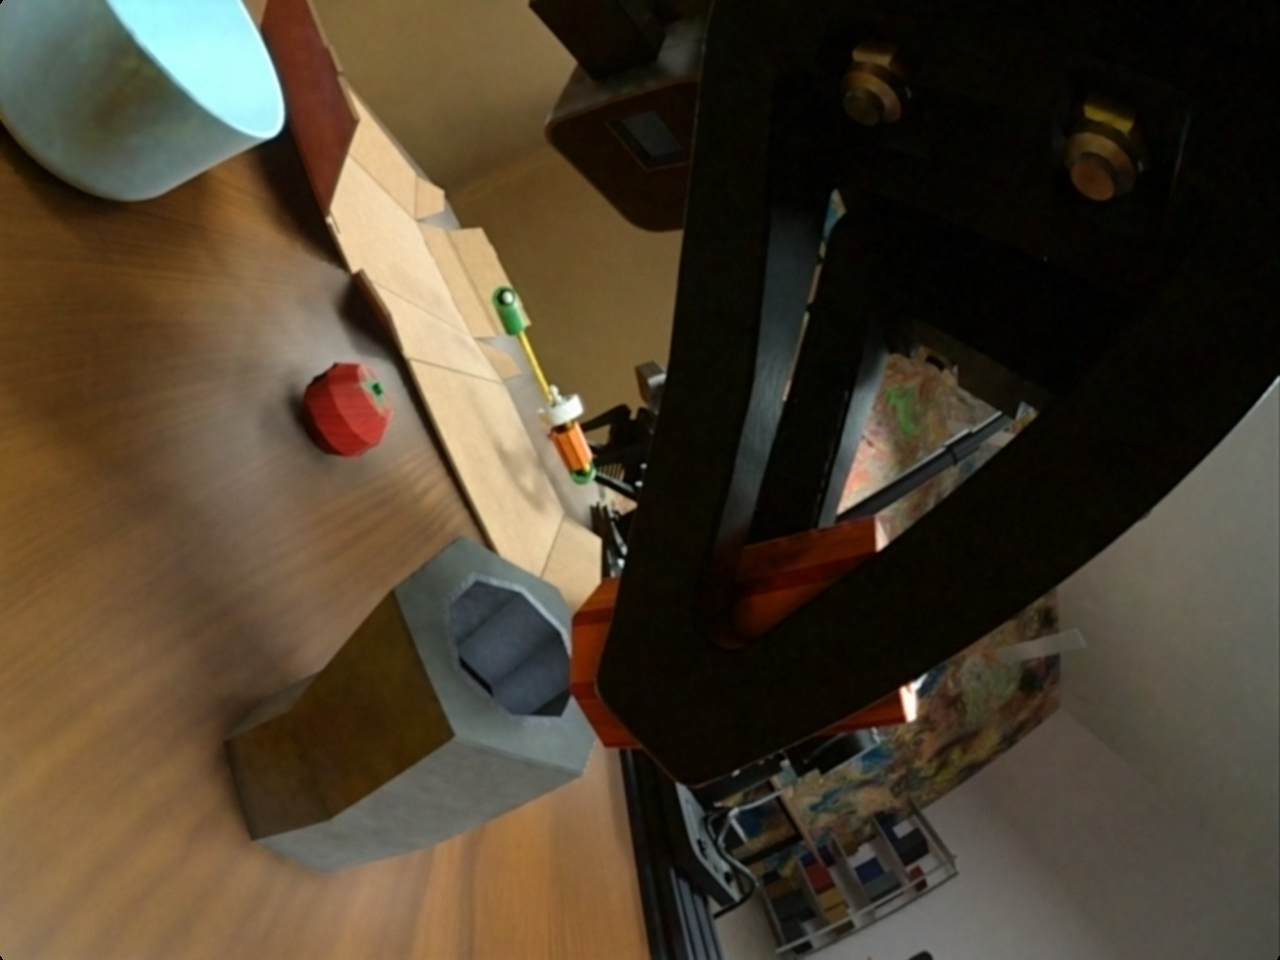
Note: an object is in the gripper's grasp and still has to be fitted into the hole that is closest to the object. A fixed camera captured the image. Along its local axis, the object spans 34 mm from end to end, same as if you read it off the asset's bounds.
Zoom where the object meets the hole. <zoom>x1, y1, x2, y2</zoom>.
<zoom>290, 460, 790, 960</zoom>
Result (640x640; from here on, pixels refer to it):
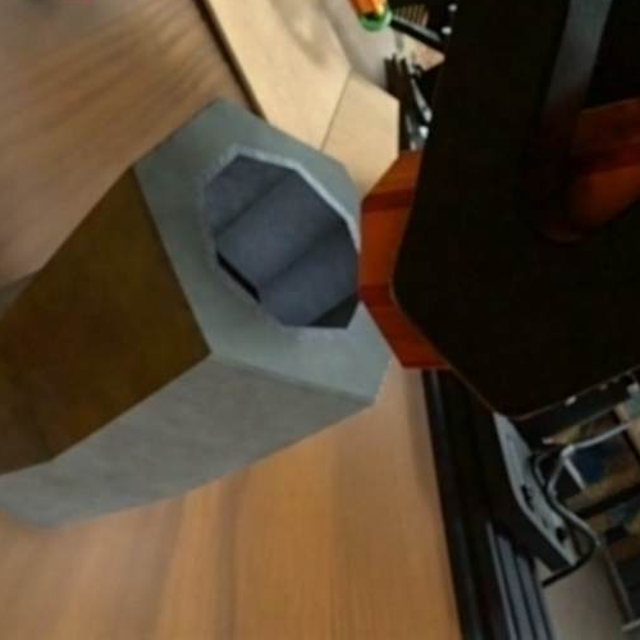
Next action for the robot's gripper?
Swing the object's rear end 23 degrees up in the image and 8 degrees away from the camera, pivoting on its leading end. Move the object 11 mm up in the image and 4 mm away from the camera. Then guide it straight in.
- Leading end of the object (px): [425, 263]
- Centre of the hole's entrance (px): [290, 240]
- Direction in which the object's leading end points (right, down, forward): [-0.85, 0.26, 0.46]
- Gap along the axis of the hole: 15 mm
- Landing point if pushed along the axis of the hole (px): [326, 329]
